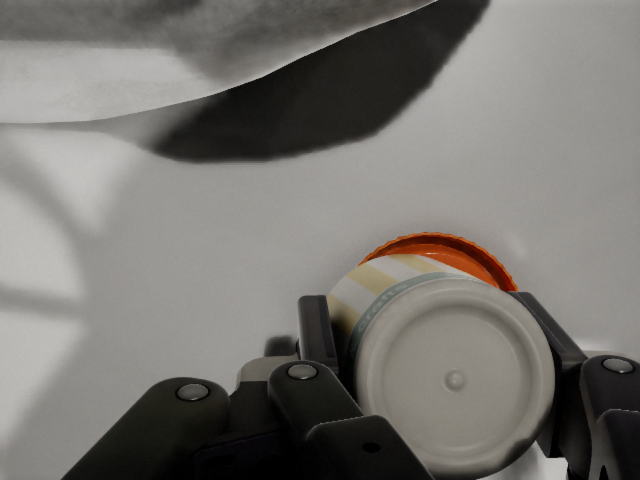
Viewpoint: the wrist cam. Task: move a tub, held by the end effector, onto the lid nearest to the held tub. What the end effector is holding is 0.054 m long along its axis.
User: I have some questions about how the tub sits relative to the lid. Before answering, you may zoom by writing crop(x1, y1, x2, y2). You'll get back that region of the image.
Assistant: crop(210, 120, 570, 480)
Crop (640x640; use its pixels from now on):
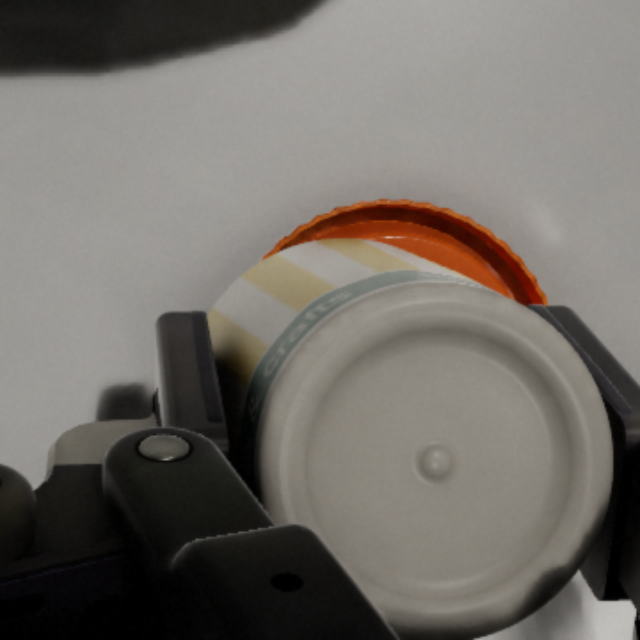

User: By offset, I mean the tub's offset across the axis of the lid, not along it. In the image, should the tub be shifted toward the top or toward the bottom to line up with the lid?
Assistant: Toward the top

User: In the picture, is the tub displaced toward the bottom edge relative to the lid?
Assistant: Yes

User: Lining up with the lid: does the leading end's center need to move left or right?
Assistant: right

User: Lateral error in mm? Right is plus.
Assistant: -8.5 mm

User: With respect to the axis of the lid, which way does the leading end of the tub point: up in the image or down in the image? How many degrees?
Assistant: 1° up

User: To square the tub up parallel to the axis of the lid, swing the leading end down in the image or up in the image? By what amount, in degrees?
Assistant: 1° down

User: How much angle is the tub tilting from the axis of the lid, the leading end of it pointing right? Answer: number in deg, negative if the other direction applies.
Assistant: -1

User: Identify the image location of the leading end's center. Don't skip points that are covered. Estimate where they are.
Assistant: (343, 398)

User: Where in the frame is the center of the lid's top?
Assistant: (395, 372)

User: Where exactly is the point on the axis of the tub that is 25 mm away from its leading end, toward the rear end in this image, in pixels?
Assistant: (380, 423)

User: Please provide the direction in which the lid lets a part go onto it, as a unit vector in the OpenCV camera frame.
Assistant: [-0.05, 0.03, 1.00]

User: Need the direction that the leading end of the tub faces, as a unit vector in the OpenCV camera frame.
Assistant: [-0.07, 0.01, 1.00]

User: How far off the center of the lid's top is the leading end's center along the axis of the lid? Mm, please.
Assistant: Hard to tell from nearly end-on: roughly 2 to 23 mm. A look from the side would settle it.

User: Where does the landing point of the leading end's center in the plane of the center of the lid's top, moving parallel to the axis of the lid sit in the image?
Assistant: (338, 394)

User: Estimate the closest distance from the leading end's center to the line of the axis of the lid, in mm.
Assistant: 9.1
